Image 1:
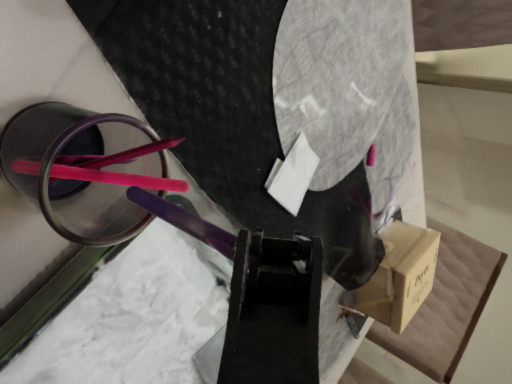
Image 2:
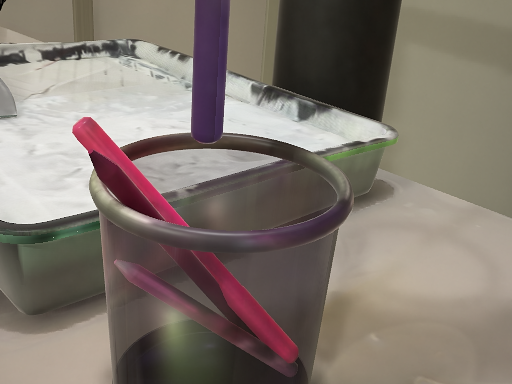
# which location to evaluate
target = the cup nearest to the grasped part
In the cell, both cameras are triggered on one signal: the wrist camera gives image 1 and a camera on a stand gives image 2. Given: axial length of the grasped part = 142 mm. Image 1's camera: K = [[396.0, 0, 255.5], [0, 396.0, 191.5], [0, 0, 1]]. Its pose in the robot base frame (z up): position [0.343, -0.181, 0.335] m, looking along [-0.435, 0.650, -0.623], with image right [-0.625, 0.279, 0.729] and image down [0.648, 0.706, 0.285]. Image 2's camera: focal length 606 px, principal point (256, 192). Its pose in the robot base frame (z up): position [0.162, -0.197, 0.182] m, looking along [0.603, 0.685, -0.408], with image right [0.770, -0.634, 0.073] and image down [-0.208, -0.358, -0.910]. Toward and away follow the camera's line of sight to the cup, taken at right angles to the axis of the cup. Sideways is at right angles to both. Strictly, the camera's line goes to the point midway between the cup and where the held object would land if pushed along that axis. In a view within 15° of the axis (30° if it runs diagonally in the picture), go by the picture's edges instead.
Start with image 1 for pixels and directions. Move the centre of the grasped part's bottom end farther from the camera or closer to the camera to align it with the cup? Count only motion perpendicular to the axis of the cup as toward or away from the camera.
closer

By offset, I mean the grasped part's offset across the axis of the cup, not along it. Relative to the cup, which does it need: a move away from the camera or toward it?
toward

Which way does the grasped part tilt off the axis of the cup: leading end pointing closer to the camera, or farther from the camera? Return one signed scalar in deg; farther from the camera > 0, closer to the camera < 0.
1

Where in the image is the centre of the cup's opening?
(114, 183)

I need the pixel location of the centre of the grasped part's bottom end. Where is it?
(131, 192)

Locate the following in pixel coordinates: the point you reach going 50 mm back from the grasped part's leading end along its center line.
(176, 216)

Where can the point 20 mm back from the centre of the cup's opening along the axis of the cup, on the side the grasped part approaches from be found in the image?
(129, 191)

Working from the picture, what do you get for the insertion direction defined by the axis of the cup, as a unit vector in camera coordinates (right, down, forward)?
[-0.73, -0.29, 0.62]

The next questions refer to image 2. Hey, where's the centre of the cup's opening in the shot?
(224, 173)

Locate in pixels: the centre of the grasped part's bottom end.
(206, 140)

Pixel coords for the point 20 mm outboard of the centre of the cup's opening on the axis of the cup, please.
(227, 119)

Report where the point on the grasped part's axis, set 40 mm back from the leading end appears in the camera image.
(212, 24)

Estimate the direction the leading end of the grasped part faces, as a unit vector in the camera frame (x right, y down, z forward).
[-0.08, 0.91, 0.41]

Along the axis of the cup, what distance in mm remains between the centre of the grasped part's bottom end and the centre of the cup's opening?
10.7 mm

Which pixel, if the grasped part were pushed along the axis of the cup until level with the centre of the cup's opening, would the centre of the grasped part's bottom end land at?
(205, 168)

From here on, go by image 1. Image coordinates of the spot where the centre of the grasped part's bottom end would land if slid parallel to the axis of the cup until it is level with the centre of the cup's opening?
(123, 187)

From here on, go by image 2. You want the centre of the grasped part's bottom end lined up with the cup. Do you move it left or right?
right
